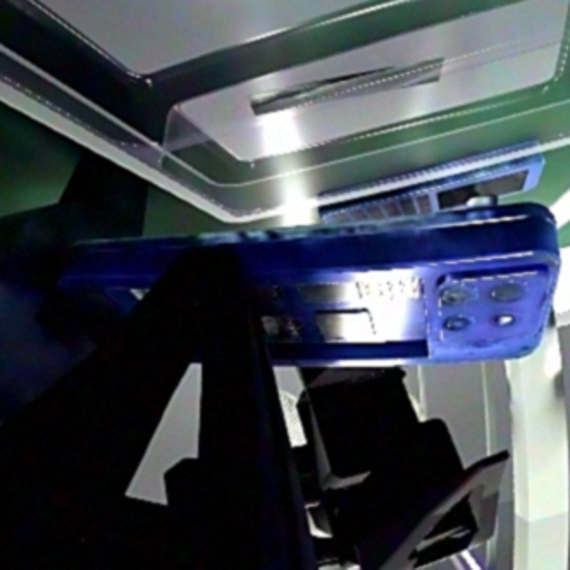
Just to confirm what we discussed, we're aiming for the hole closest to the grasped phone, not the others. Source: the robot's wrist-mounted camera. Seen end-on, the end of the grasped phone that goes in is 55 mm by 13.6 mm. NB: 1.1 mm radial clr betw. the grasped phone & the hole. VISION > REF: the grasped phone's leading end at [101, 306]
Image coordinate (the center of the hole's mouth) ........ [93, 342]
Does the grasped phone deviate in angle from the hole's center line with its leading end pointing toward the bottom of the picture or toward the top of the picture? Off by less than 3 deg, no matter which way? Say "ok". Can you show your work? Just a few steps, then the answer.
Leading end at [101, 306]
50 mm back along its center line: [251, 306]
If it were straight, that would be at [252, 286]
The difference has a component of 20.3 px toward the bottom of the picture
At about 3.62 px/mm, that's 20.3 / 3.62 = 5.6 mm
Its rear end leans asin(5.6 / 50) = 6° that way, so its leading end points toward the top of the picture
=> up

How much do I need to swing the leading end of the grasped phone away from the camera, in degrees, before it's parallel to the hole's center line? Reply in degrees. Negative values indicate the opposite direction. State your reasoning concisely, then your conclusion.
Leading end at [101, 306]
50 mm back along its center line: [251, 306]
If it were straight, that would be at [252, 286]
The difference has a component of 2.0 px nearer to the camera
At about 1.13 px/mm, that's 2.0 / 1.13 = 1.8 mm
Its rear end leans asin(1.8 / 50) = 2° that way, so its leading end points further from the camera
=> -2

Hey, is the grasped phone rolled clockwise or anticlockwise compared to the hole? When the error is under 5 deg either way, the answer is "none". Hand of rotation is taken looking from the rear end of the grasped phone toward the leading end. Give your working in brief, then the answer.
Across its leading end, its midline runs from [95, 324] to [107, 288]
Matched to the hole, that would run from [94, 324] to [107, 288]
So it's rolled about 2° anticlockwise
=> none

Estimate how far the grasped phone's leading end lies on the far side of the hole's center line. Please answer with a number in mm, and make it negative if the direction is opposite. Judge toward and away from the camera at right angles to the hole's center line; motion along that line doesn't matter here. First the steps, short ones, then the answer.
Leading end at [101, 306], hole at [93, 342]
Gap along the axis ≈ 2.3 mm
Pushed straight in, it lands at [95, 306]
Its miss has a component of 4.8 px further from the camera
Scale that way ≈ 1.78 px/mm
Offset = 4.8 / 1.78 = 2.7 mm
=> 2.7
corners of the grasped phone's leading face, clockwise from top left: [68, 246], [140, 323], [130, 356], [52, 285]
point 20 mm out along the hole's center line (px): [149, 338]
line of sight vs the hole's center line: 56 deg
